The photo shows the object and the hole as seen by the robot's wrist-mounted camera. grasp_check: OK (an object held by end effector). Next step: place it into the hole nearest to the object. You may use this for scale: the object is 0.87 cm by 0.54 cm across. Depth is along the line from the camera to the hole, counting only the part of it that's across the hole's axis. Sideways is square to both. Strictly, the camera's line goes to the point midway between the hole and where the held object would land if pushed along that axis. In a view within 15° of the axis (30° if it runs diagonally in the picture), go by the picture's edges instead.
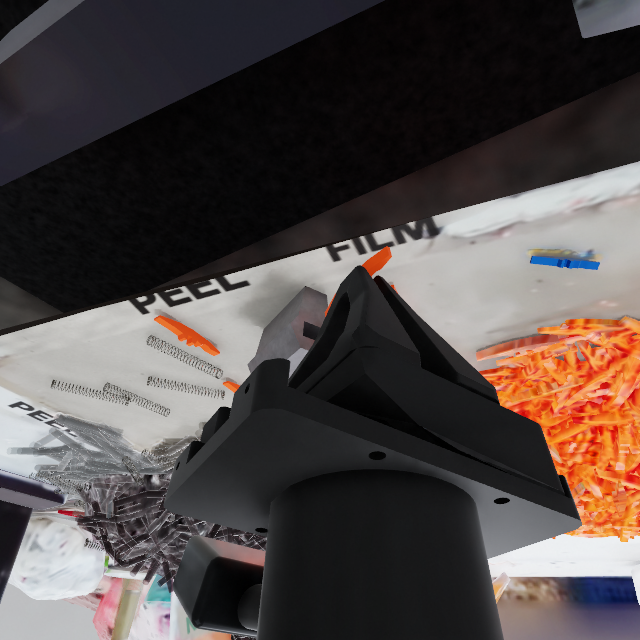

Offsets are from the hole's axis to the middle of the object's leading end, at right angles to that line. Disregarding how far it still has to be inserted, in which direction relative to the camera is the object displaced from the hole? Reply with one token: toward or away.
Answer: toward
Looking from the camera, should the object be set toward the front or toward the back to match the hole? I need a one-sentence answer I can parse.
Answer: It should be set toward the back.
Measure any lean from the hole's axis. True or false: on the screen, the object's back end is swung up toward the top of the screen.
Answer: True
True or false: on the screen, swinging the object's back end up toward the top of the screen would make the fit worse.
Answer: True
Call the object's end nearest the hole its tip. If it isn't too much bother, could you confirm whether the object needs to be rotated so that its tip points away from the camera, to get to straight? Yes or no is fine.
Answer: Yes
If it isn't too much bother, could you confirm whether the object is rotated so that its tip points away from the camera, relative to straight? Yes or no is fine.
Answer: No
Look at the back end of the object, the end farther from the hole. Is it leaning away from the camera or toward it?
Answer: Away
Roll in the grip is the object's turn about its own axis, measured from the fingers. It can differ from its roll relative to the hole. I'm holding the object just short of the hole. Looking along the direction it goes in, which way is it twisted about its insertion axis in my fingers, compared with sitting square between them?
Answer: Counterclockwise
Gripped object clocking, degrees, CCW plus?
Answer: +10°
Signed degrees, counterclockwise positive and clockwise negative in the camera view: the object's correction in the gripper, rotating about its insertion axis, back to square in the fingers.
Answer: -10°
